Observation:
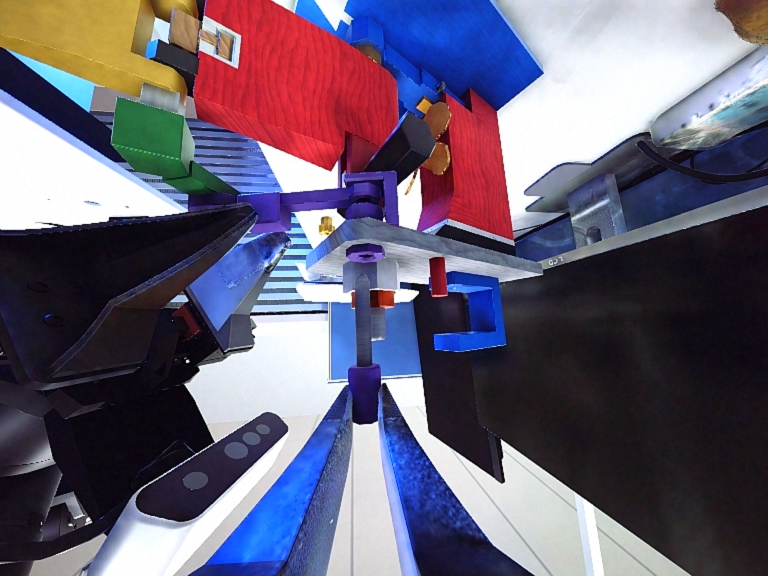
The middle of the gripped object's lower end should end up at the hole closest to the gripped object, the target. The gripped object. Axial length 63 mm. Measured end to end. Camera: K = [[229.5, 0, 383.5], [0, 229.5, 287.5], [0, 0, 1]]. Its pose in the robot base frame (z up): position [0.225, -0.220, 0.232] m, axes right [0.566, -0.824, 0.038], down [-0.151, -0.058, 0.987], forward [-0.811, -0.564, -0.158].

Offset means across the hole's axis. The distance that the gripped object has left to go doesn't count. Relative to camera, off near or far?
Near
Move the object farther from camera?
Yes
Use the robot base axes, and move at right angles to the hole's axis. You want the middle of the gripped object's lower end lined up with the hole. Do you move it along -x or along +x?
-x
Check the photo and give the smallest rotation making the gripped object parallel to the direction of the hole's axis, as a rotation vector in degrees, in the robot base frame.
[-1, 0, 0]
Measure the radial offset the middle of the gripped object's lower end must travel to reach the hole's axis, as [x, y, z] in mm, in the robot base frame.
[-2.9, -4.2, 0.0]
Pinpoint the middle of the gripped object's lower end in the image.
(361, 274)
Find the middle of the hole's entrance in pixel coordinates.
(365, 257)
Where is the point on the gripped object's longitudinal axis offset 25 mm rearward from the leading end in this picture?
(363, 328)
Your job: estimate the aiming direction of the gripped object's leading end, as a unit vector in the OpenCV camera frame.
[-0.05, -0.99, 0.15]
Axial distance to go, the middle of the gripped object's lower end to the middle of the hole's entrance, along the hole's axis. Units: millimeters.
9.3 mm
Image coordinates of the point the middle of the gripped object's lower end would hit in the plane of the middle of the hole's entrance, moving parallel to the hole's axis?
(361, 254)
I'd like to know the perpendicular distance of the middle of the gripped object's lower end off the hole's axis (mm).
5.1
